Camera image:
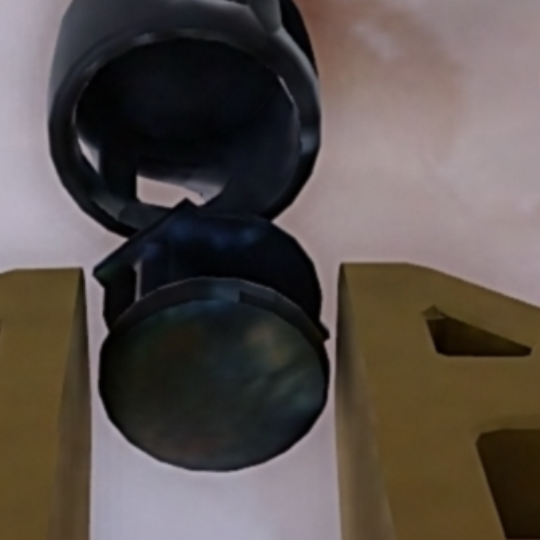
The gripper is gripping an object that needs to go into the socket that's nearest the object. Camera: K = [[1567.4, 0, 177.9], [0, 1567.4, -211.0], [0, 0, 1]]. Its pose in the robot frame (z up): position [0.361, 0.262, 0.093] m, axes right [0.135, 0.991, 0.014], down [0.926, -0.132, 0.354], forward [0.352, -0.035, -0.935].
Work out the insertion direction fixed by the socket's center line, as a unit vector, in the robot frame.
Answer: [0.00, 0.00, -1.00]
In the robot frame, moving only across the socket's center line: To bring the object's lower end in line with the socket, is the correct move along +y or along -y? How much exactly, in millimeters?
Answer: 0.2 mm -y
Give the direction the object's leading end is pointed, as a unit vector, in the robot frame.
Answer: [-0.02, 0.02, -1.00]
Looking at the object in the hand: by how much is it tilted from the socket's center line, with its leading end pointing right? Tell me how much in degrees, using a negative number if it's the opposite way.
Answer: 1
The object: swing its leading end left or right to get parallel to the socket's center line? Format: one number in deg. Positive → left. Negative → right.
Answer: 1
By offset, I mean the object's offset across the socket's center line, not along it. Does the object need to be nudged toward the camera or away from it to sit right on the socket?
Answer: Toward it
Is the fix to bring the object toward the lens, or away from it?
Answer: Toward the lens, 10.5 mm.
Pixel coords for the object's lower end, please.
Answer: (212, 295)
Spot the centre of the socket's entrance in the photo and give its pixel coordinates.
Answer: (185, 140)
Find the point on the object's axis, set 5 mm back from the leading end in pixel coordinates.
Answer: (213, 354)
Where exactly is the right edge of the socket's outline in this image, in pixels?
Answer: (299, 135)
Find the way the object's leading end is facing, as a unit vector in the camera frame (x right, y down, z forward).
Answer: [0.00, -0.38, 0.93]
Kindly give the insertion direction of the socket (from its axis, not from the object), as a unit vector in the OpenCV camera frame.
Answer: [-0.01, -0.35, 0.94]
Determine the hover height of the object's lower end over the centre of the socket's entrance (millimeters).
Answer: 0.8
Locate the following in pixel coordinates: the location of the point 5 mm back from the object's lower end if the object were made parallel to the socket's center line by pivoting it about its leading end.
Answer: (215, 352)
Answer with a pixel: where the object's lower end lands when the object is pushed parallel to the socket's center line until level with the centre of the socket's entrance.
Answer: (211, 287)
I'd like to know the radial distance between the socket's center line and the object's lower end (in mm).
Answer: 10.6
